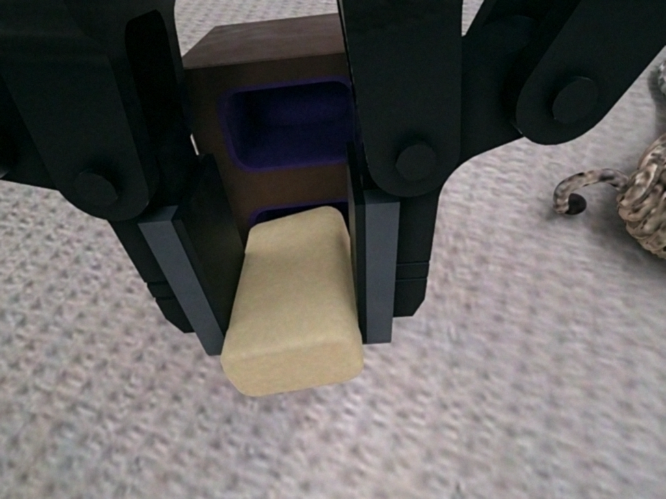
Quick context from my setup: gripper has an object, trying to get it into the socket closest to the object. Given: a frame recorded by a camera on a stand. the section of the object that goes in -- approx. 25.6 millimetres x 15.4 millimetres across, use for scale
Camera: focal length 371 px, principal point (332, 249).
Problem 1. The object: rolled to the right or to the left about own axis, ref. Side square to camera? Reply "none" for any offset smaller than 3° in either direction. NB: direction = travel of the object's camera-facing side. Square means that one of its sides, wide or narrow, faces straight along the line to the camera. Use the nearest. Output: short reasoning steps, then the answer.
Across its leading end, its midline runs from (256, 245) to (345, 223)
Square to the camera, that would run from (252, 231) to (346, 237)
So it's rolled about 22° to the left
Answer: left

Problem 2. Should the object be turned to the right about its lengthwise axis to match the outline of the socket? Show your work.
Across its leading end, its midline runs from (256, 245) to (345, 223)
Matched to the socket, that would run from (254, 238) to (347, 230)
So it's rolled about 11° to the left
Answer: yes

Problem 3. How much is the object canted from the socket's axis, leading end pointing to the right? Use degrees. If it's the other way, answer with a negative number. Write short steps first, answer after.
Leading end at (300, 234)
30 mm back along its center line: (295, 321)
If it were straight, that would be at (298, 322)
The difference has a component of 3.5 px to the left
At about 4.84 px/mm, that's 3.5 / 4.84 = 0.7 mm
Its back end leans asin(0.7 / 30) = 1° that way, so its leading end points to the right
Answer: 1

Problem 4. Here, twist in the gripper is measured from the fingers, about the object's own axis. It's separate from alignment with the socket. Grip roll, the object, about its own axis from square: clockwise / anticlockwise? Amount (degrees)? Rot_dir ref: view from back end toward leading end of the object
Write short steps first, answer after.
Across its leading end, its midline runs from (256, 245) to (345, 223)
Square in the fingers, that would run from (253, 238) to (347, 231)
So it's rolled about 11° anticlockwise
Answer: 11° anticlockwise

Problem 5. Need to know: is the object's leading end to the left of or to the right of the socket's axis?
left

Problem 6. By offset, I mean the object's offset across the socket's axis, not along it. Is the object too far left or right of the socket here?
left

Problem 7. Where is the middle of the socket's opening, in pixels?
(309, 232)

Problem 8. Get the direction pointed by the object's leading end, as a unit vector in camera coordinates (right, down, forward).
[-0.03, -0.63, 0.78]

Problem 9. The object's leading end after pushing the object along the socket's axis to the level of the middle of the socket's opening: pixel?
(300, 233)
